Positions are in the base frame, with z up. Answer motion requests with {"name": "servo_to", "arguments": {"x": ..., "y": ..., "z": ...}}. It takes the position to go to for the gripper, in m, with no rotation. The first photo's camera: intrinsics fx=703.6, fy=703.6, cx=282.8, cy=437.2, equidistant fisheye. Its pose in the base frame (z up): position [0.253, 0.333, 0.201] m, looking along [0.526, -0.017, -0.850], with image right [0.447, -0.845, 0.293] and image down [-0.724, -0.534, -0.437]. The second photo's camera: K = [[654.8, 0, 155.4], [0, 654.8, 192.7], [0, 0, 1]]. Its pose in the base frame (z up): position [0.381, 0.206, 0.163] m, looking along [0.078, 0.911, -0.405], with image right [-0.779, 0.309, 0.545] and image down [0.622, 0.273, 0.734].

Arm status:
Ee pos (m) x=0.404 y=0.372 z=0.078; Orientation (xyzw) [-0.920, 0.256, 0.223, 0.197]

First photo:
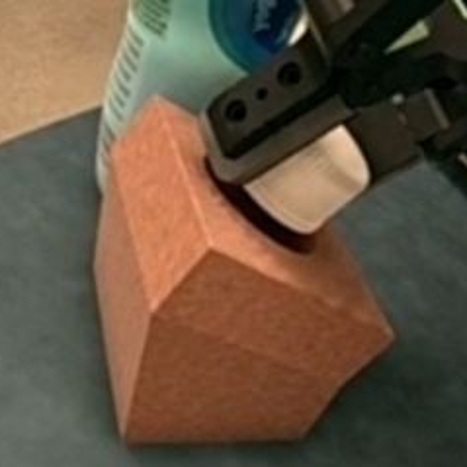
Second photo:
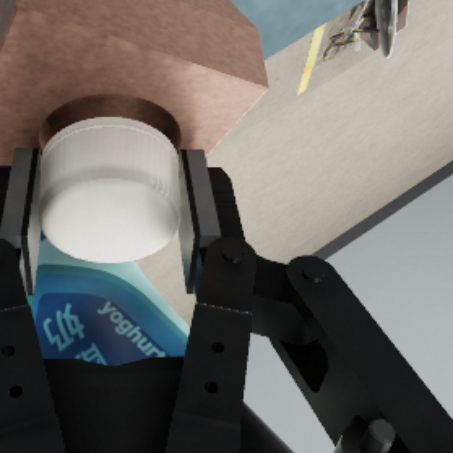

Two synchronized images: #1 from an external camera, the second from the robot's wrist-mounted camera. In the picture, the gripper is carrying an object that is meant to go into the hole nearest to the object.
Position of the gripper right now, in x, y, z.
x=0.404 y=0.372 z=0.078
